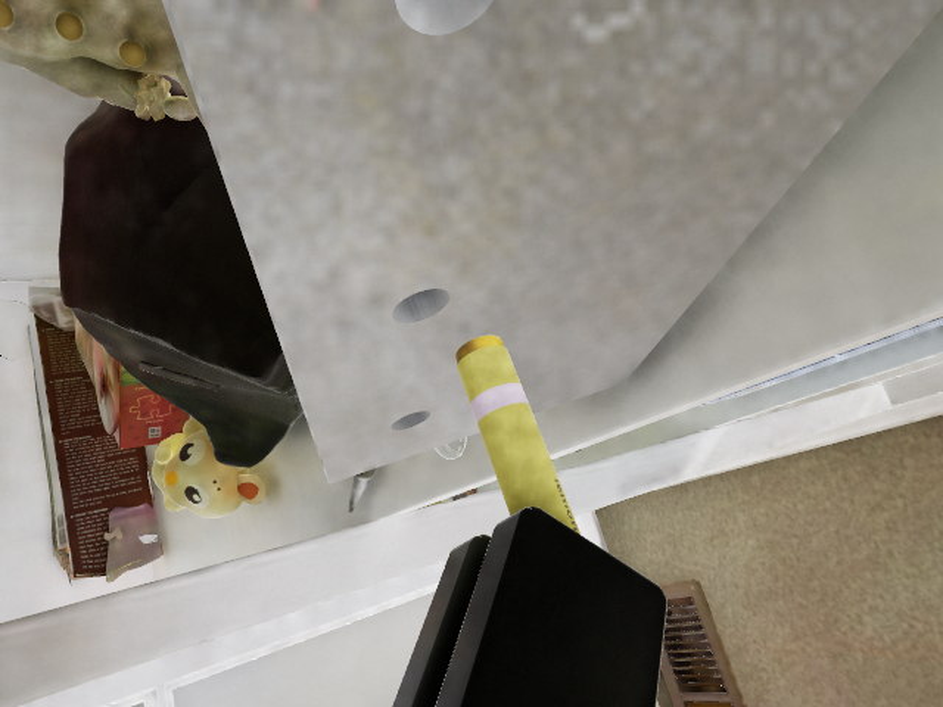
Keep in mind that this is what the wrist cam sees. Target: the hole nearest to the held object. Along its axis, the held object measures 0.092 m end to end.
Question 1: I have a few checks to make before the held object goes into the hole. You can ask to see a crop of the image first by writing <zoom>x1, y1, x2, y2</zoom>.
<zoom>290, 160, 650, 520</zoom>
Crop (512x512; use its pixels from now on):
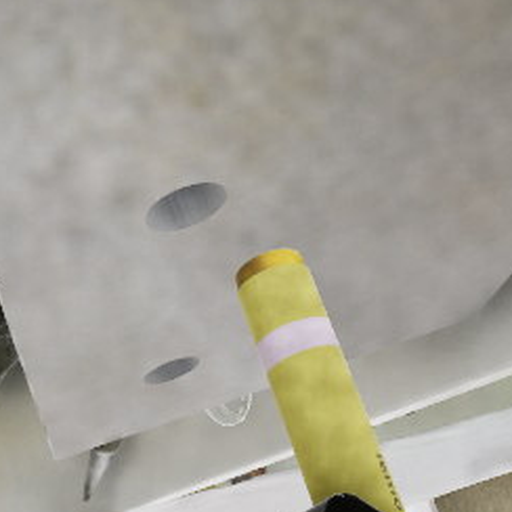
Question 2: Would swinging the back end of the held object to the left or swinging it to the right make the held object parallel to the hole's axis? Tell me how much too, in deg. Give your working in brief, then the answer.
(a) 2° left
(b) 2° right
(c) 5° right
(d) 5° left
Leading end at (266, 265)
20 mm back along its center line: (335, 446)
If it were straight, that would be at (342, 444)
The difference has a component of 7.8 px to the left
At about 10.46 px/mm, that's 7.8 / 10.46 = 0.7 mm
Its back end leans asin(0.7 / 20) = 2° that way, so its leading end points to the right
Answer: b
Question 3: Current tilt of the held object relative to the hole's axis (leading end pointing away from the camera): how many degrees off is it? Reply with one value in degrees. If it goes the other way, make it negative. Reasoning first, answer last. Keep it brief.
Leading end at (266, 265)
20 mm back along its center line: (335, 446)
If it were straight, that would be at (342, 444)
The difference has a component of 1.4 px nearer to the camera
At about 1.76 px/mm, that's 1.4 / 1.76 = 0.8 mm
Its back end leans asin(0.8 / 20) = 2° that way, so its leading end points further from the camera
Answer: 2
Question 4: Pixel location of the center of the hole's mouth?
(186, 207)
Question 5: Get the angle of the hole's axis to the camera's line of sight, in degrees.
64°
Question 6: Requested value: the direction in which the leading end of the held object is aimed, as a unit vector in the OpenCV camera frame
[-0.32, -0.86, 0.39]
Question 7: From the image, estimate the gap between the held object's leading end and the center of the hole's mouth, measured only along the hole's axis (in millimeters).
9.5 mm
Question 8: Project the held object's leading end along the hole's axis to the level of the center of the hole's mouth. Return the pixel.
(234, 189)
